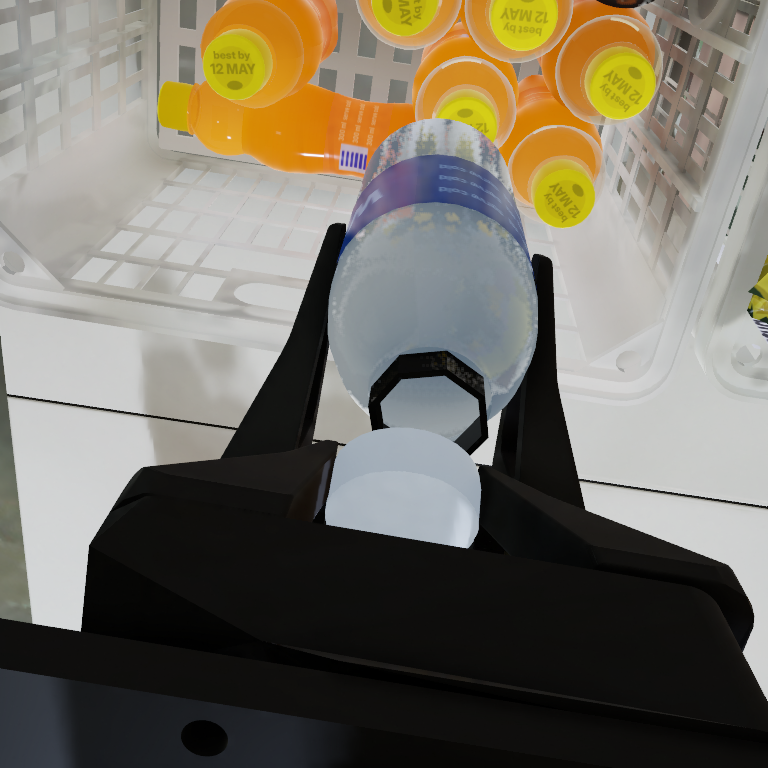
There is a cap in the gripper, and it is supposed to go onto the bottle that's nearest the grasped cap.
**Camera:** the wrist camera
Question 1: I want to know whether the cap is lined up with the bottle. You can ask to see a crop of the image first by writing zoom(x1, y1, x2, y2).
zoom(270, 310, 560, 600)
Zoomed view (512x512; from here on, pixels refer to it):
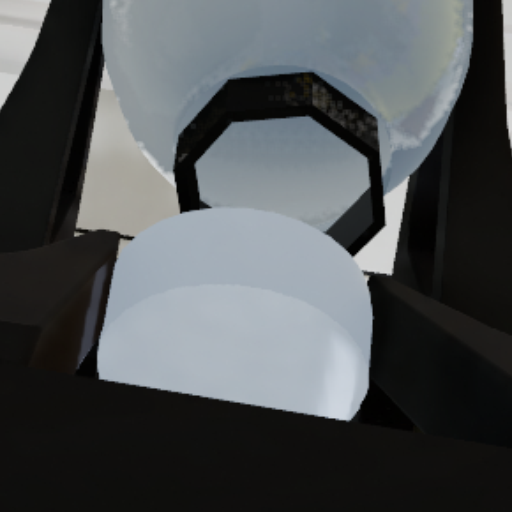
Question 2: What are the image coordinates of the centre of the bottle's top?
(279, 198)
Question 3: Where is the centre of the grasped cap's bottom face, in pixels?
(239, 298)
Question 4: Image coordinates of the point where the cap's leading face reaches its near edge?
(245, 206)
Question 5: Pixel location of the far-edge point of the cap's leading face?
(234, 379)
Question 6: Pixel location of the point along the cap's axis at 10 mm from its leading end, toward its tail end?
(232, 368)
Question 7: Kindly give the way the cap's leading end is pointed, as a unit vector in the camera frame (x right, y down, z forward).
[0.09, -0.68, 0.73]
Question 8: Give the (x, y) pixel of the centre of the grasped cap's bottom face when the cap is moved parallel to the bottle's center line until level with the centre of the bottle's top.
(242, 267)
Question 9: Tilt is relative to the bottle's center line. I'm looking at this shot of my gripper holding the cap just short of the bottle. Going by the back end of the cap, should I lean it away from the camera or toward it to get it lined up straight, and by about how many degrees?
Toward the camera, 14°
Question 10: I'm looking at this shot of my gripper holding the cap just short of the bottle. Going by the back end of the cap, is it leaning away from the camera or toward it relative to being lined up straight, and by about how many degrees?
Away from the camera, 14°
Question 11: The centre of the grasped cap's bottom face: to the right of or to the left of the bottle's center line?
Left
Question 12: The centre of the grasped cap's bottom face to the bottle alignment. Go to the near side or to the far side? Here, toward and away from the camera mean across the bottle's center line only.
Near side
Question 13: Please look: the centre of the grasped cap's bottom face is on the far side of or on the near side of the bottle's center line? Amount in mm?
Far side, 9.8 mm
